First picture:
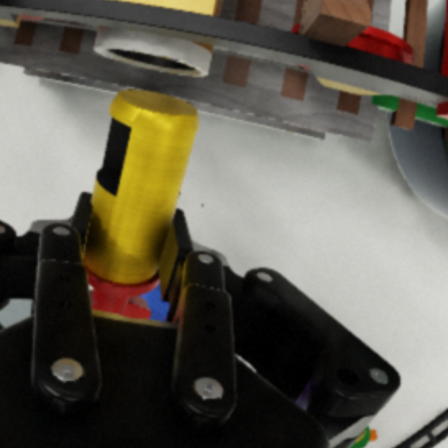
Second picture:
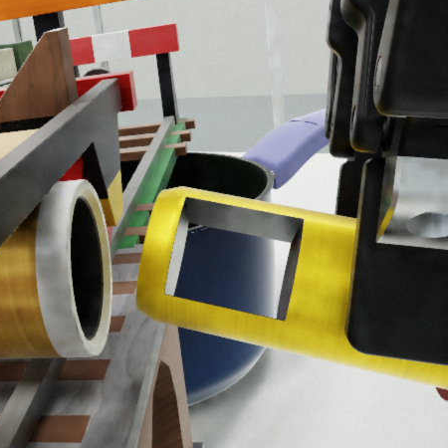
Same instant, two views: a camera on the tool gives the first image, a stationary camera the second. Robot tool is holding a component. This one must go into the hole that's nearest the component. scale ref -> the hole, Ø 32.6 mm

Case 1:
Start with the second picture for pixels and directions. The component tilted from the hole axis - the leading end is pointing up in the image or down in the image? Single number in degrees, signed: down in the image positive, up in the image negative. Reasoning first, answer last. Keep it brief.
Leading end at (150, 249)
30 mm back along its center line: (281, 277)
If it were straight, that would be at (283, 242)
The difference has a component of 34.2 px down in the image
At about 4.48 px/mm, that's 34.2 / 4.48 = 7.6 mm
Its back end leans asin(7.6 / 30) = 15° that way, so its leading end points up in the image
So: -15
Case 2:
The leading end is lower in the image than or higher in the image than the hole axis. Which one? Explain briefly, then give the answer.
Leading end at (150, 249), hole at (91, 266)
Gap along the axis ≈ 13.3 mm
Pushed straight in, it lands at (95, 252)
Its miss has a component of 13.5 px up in the image
Scale that way ≈ 4.24 px/mm
Offset = 13.5 / 4.24 = 3.2 mm
So: higher
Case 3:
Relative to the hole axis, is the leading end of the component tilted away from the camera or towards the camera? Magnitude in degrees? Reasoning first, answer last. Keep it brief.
If it were straight, the component would be seen about 81° from end-on
It's seen about 83° from end-on
Its back end leans 83 - 81 = 2° away from the camera, so its leading end points towards the camera
So: towards, 2°
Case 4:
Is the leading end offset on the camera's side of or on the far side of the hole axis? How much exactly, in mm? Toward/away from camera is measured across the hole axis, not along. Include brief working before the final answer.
The second picture: leading end at (150, 249), hole at (91, 266)
The first picture: leading end at (157, 101), hole at (150, 61)
Let g be the gap along the axis, d the offset away from the second picture's camera, and s the offset downward in the second picture
s ≈ -3.2 mm
In the second picture it looks 14.1 mm out along the axis: 0.97 g + 0.24 d = 14.1
In the first picture it looks 5.4 mm across the axis (right is positive): 0.99 d - 0.16 s = 5.4
Solving: g = 13.3 mm, d = 4.9 mm
So: far side, 4.9 mm
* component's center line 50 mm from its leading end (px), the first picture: (128, 223)
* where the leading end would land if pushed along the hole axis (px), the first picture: (166, 64)
